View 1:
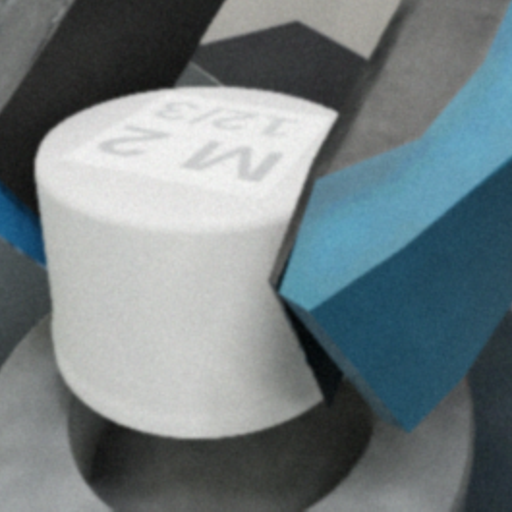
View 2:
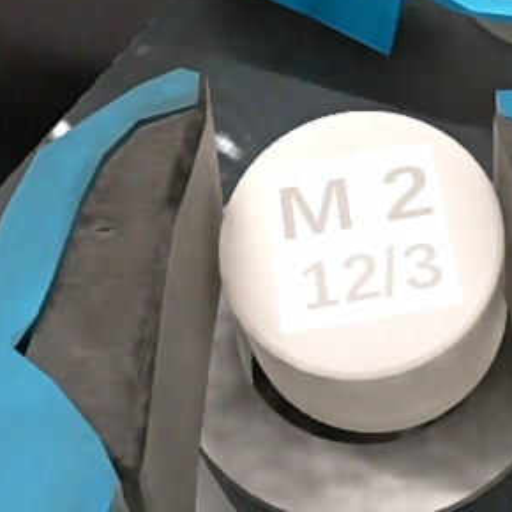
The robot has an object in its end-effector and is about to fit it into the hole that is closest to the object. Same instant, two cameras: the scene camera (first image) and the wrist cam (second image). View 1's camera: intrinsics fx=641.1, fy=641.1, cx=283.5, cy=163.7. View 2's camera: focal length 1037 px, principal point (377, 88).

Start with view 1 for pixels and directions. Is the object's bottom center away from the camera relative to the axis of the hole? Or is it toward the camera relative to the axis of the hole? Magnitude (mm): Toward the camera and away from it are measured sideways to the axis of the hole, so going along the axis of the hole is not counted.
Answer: away, 3.1 mm
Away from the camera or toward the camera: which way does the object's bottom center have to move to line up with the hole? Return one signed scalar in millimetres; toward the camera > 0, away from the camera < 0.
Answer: 3.1
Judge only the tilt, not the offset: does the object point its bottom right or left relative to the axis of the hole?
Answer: left
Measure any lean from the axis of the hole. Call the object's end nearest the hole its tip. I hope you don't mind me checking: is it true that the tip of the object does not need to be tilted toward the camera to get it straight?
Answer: Yes
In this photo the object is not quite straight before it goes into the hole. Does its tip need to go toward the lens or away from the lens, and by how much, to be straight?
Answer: Away from the lens, 4.6°
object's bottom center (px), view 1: (212, 316)
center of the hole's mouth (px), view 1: (225, 382)
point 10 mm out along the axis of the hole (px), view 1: (218, 332)
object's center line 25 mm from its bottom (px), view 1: (208, 152)
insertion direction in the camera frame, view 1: [0.04, 0.86, 0.52]
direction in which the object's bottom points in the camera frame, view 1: [-0.03, 0.90, 0.43]
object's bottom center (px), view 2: (376, 298)
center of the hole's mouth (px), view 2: (365, 313)
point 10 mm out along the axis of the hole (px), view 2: (361, 287)
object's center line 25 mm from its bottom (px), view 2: (361, 239)
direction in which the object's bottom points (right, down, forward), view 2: [0.08, 0.50, 0.86]
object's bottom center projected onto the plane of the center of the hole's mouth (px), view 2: (380, 324)
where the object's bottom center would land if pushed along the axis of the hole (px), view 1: (219, 366)
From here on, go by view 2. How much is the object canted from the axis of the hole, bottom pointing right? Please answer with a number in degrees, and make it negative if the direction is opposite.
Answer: 2.1
